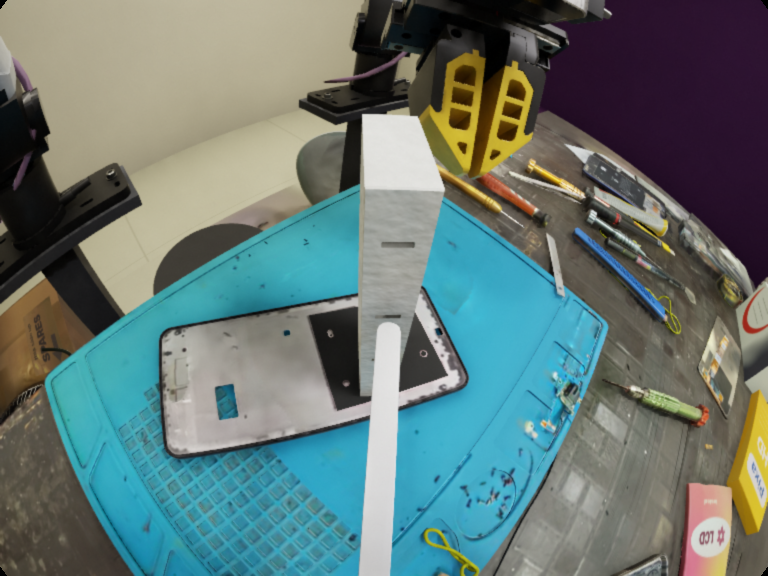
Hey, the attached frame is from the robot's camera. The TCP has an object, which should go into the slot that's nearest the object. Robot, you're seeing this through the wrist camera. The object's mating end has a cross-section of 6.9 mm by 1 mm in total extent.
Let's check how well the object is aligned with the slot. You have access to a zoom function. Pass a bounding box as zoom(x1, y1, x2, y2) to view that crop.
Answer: zoom(290, 260, 460, 430)
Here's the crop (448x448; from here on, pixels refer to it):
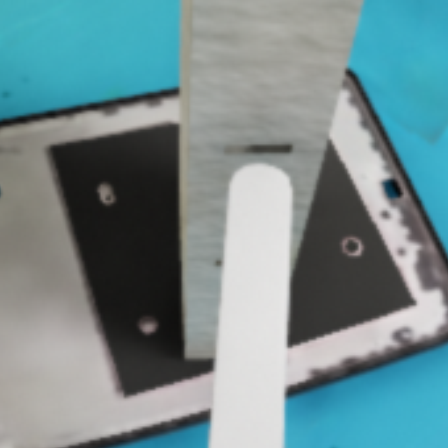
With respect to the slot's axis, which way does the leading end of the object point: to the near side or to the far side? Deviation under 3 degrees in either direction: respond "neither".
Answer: neither
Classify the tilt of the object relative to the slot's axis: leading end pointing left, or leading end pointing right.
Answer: Right
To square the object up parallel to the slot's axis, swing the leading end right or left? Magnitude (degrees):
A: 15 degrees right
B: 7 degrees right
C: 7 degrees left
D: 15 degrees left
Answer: C
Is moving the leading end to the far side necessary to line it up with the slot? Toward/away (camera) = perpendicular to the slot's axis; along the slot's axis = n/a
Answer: Yes
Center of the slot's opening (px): x=258, y=149
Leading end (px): x=261, y=165
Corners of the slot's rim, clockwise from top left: x=224, y=145, x=292, y=144, x=291, y=153, x=223, y=154
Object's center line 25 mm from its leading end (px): x=249, y=389
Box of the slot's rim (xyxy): [223, 144, 292, 154]
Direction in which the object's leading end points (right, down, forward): [0.05, -0.81, 0.58]
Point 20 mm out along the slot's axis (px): x=271, y=311
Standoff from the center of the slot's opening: 4.5 mm
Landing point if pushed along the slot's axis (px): x=258, y=131
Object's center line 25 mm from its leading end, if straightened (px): x=280, y=387
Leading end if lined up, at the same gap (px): x=261, y=183
